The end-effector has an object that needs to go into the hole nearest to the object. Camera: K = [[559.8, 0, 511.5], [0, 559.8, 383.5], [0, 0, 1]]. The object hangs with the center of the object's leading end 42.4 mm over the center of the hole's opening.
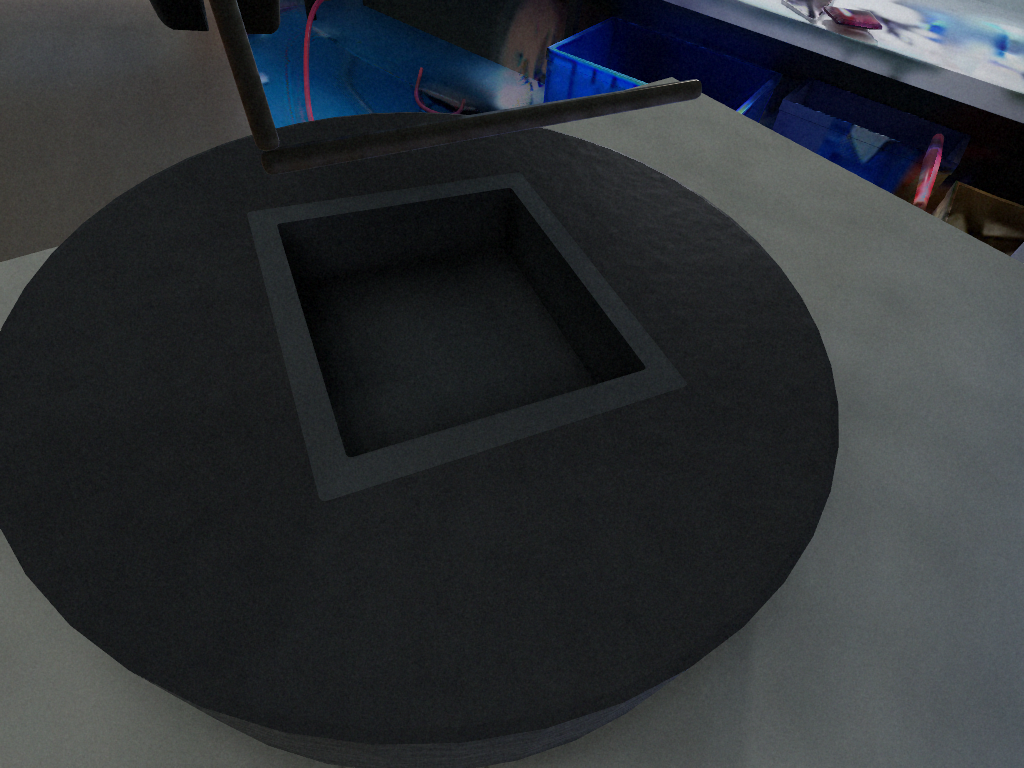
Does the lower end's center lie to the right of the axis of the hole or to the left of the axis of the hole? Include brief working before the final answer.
Lower end at (439, 136), hole at (448, 291)
Gap along the axis ≈ 42.4 mm
Pushed straight in, it lands at (440, 291)
Its miss has a component of 8.2 px to the left
Scale that way ≈ 3.76 px/mm
Offset = 8.2 / 3.76 = 2.2 mm
Answer: left
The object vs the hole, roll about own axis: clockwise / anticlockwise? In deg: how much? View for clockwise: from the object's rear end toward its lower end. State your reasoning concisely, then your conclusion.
Across its lower end, its midline runs from (266, 167) to (586, 111)
Matched to the hole, that would run from (266, 167) to (585, 111)
So it's rolled about 1° clockwise
Answer: clockwise, 1 deg
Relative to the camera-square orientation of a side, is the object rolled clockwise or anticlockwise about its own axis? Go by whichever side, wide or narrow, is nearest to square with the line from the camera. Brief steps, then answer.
Across its lower end, its midline runs from (266, 167) to (586, 111)
Square to the camera, that would run from (272, 164) to (602, 109)
So it's rolled about 15° anticlockwise
Answer: anticlockwise
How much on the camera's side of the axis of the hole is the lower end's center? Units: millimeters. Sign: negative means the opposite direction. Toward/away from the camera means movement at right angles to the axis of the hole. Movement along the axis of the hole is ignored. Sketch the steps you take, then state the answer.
Lower end at (439, 136), hole at (448, 291)
Gap along the axis ≈ 42.4 mm
Pushed straight in, it lands at (440, 291)
Its miss has a component of 0.2 px nearer to the camera
Scale that way ≈ 2.5 px/mm
Offset = 0.2 / 2.5 = 0.1 mm
Answer: 0.1
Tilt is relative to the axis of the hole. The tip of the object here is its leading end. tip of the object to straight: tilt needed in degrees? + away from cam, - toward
+25°
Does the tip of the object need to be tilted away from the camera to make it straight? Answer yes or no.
yes
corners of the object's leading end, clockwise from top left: (266, 162), (518, 118), (704, 97), (266, 177)
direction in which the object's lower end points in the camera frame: [0.15, 0.89, 0.44]
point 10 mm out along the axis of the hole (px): (448, 261)
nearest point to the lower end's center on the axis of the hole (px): (450, 137)
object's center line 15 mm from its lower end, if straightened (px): (439, 59)
